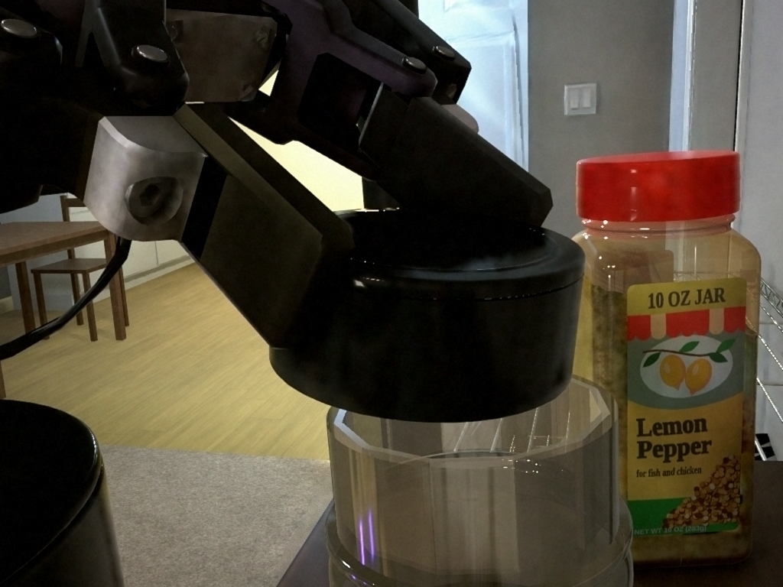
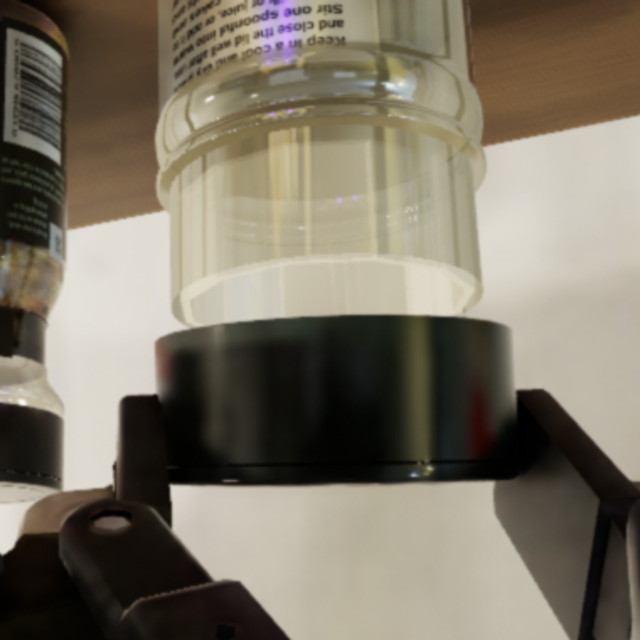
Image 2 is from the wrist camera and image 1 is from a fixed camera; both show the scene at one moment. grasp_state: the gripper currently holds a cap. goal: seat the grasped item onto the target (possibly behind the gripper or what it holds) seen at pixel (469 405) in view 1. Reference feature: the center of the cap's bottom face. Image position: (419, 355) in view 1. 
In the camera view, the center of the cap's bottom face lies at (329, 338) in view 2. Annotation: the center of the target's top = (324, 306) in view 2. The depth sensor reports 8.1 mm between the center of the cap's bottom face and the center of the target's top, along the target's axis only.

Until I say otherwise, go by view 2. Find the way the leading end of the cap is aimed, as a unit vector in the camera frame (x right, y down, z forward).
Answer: [-0.02, -1.00, 0.09]
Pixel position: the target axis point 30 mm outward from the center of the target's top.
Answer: (332, 487)
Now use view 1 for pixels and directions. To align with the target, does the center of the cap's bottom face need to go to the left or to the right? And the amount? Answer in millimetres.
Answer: 8.3 mm right
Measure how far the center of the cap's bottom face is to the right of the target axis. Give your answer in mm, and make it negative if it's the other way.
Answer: -8.3
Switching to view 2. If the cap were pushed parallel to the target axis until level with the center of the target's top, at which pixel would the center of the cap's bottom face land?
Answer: (326, 288)
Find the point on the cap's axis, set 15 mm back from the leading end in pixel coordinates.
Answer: (332, 435)
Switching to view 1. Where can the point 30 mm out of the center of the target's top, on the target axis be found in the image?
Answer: (460, 237)
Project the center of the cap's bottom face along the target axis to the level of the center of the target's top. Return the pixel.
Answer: (422, 397)
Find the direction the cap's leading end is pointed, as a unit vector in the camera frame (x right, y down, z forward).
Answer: [-0.05, 0.95, 0.30]
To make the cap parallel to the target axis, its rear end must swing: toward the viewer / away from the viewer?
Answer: Away
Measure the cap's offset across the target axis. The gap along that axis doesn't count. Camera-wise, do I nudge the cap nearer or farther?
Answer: nearer
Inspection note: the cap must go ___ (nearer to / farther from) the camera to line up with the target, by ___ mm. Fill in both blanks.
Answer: Nearer to, 5.1 mm
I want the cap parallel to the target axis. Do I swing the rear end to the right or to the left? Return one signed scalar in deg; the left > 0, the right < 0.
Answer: +7
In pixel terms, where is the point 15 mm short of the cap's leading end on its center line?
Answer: (424, 276)
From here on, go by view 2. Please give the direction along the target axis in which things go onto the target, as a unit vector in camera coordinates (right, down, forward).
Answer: [-0.01, -0.97, 0.24]
